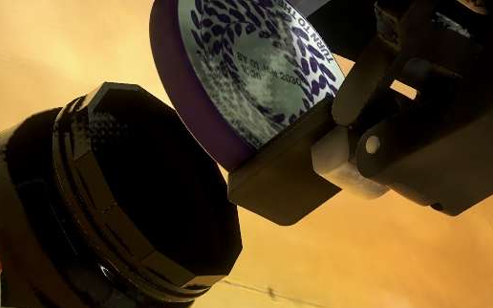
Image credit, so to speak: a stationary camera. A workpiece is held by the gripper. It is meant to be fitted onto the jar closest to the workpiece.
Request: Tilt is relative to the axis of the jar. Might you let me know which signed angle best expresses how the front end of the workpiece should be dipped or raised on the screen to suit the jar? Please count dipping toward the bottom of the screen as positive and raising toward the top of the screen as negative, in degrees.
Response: -2°
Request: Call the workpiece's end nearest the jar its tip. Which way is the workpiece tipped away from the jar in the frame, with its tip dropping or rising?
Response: dropping
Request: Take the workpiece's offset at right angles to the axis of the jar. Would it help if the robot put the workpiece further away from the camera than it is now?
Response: Yes
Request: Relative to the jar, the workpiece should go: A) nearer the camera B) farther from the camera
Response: B
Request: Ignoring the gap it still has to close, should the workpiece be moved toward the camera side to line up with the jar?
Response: No
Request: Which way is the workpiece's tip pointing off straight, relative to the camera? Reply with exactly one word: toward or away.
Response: away
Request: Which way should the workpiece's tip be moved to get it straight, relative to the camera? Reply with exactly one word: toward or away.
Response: toward
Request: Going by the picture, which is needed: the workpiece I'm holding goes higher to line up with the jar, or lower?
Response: lower
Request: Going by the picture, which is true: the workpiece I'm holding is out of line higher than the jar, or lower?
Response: higher
